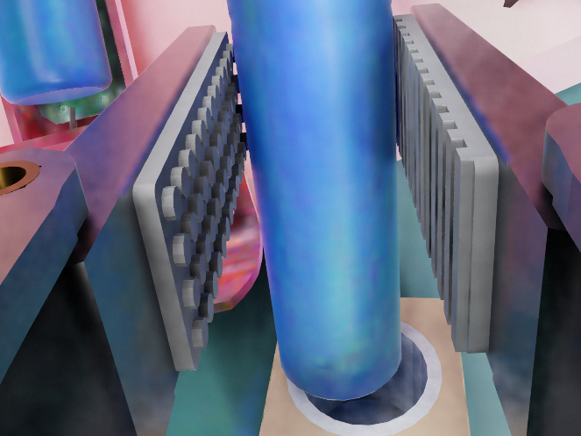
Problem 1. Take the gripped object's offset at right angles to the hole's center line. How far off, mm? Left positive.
4.3 mm
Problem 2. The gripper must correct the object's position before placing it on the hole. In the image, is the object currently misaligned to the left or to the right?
To the left
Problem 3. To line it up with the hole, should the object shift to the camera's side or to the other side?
the camera's side
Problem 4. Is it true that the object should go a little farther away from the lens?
No
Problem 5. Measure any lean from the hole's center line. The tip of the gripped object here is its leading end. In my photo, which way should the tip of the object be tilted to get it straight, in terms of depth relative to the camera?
Away from the camera
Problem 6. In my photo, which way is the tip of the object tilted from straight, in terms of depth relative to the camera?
Toward the camera
